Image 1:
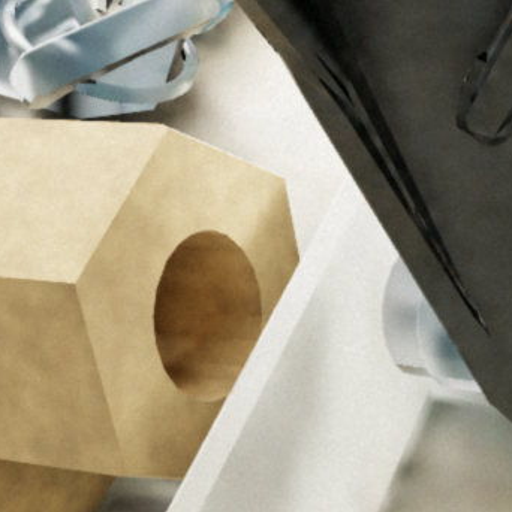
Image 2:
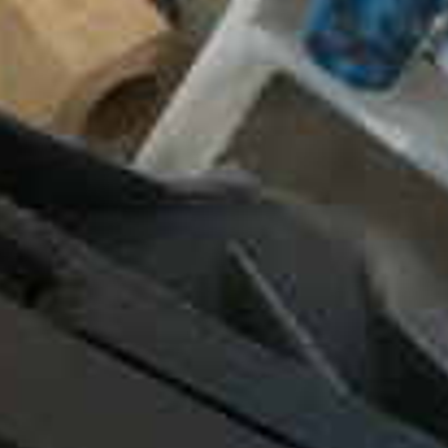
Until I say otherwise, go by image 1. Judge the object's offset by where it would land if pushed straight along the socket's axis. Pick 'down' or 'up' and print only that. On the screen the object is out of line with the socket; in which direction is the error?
up

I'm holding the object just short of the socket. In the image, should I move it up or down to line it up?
down

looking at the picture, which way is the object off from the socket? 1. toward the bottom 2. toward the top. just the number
2

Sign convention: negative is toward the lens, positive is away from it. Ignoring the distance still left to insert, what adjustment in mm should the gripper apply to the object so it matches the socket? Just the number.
-1.2

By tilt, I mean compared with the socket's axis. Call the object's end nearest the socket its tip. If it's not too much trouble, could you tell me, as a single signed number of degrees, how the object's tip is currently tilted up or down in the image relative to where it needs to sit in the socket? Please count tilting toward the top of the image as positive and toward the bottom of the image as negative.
+2°

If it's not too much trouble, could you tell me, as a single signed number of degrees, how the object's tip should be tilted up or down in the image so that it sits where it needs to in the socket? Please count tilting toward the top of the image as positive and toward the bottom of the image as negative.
-2°
